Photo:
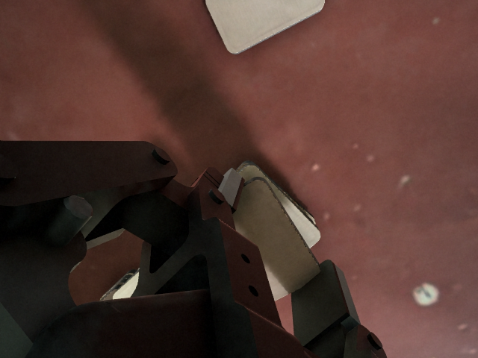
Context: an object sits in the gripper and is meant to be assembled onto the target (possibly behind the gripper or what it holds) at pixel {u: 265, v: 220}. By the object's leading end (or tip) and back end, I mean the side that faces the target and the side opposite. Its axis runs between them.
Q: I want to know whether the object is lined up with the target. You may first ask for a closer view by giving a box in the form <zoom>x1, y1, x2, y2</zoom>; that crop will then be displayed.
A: <zoom>180, 90, 400, 310</zoom>
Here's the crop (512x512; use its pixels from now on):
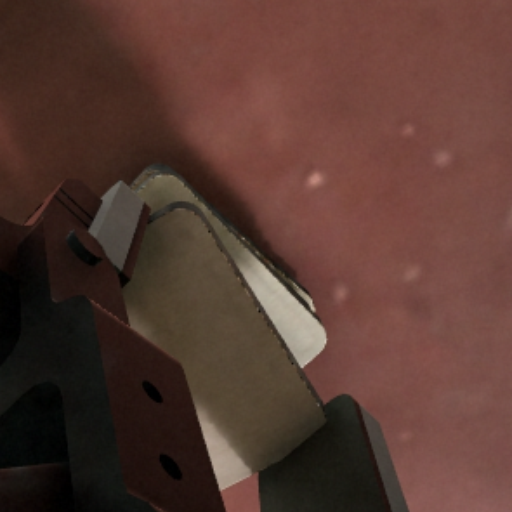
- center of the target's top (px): (197, 301)
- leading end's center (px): (191, 347)
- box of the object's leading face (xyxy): [47, 191, 333, 489]
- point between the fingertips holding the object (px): (206, 349)
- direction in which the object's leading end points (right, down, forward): [0.09, -0.27, 0.96]
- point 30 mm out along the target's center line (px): (193, 360)
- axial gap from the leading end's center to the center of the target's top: 22 mm
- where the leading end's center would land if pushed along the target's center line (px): (195, 305)
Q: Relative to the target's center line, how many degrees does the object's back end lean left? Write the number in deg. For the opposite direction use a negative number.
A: 0
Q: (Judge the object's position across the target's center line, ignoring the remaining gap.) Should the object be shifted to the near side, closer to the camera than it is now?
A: Yes
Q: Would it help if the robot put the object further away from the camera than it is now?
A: No
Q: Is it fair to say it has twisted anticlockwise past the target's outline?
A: No
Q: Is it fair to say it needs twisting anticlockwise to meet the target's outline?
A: Yes
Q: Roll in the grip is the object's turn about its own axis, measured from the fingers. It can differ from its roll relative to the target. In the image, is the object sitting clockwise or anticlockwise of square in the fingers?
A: clockwise
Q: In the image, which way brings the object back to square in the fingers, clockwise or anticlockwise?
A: anticlockwise
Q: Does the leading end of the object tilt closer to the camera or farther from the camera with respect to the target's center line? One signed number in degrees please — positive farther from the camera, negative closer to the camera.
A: -3
